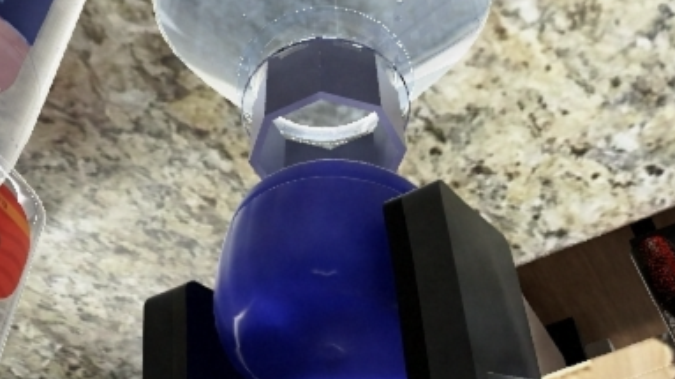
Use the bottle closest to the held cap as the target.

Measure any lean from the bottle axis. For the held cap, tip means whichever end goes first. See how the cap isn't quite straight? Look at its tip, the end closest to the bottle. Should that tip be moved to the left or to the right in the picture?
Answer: Left

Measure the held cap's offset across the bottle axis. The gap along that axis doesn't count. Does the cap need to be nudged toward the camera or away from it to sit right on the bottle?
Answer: Away from it

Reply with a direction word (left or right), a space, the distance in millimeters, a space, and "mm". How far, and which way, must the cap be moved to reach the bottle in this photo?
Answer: left 1.5 mm
